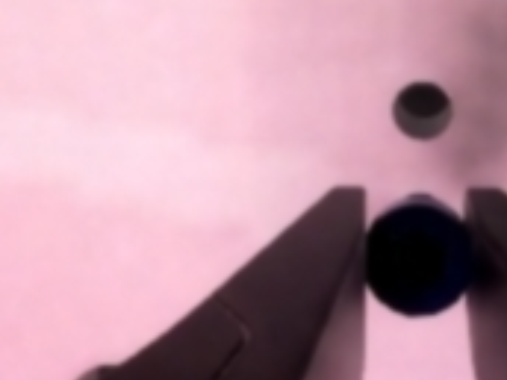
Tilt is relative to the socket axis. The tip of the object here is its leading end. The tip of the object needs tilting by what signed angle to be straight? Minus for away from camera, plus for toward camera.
+12°
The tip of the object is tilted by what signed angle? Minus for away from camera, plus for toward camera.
-12°
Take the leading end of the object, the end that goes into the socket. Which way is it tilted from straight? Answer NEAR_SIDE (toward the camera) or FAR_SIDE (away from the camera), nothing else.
FAR_SIDE
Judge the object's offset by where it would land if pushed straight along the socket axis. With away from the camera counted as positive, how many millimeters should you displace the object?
-14.2 mm
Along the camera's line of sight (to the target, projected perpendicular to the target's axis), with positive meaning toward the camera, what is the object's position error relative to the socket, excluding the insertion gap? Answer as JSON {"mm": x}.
{"mm": -14.2}
